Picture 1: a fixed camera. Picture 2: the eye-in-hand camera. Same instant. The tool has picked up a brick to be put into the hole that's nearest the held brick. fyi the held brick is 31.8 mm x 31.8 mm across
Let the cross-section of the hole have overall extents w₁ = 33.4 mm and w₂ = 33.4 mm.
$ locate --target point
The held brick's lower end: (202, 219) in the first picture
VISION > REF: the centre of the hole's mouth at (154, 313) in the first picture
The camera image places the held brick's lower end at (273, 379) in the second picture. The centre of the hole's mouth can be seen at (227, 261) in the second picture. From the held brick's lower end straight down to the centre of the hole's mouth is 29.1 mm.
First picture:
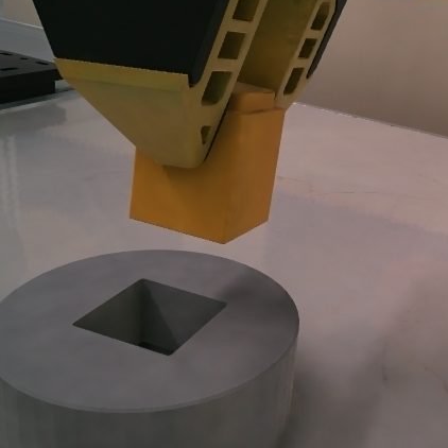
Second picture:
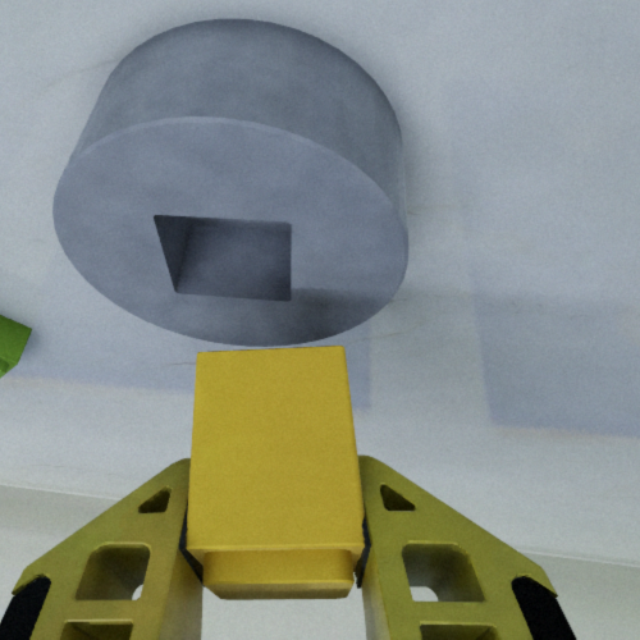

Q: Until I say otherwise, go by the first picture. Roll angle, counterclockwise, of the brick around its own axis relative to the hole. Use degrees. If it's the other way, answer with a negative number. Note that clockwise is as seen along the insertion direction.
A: 2
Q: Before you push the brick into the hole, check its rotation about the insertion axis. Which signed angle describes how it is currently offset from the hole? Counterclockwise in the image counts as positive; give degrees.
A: +2°
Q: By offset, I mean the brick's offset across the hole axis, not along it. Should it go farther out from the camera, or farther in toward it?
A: Farther in toward the camera, 9.0 mm.
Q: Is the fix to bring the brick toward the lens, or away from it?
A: Toward the lens, 9.0 mm.
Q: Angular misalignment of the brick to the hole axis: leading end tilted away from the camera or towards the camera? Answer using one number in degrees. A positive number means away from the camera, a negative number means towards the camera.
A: -6
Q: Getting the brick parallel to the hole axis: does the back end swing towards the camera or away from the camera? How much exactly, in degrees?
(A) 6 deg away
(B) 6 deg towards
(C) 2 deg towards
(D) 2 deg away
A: B
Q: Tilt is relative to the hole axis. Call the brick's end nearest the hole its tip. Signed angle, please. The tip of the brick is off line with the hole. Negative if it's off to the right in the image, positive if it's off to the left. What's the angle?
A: 5°
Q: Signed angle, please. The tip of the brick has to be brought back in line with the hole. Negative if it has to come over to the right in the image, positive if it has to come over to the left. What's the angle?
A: -5°
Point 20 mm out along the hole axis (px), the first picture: (155, 257)
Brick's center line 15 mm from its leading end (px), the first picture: (208, 174)
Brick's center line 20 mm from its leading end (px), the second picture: (276, 466)
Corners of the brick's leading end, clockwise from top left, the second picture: (195, 351), (345, 344), (338, 403), (216, 408)
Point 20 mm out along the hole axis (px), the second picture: (214, 327)
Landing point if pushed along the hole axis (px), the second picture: (284, 280)
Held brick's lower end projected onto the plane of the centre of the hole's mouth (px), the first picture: (199, 297)
